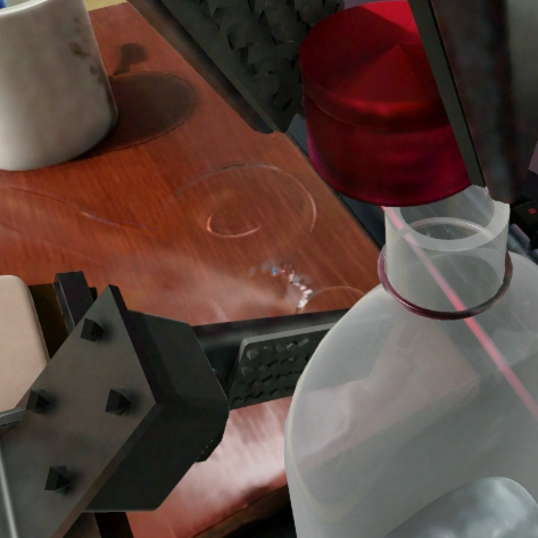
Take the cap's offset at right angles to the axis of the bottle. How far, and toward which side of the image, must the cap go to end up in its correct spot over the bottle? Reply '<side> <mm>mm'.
right 8.1mm
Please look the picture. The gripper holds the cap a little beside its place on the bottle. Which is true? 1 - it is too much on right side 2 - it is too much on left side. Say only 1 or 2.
2
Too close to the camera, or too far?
Too close.
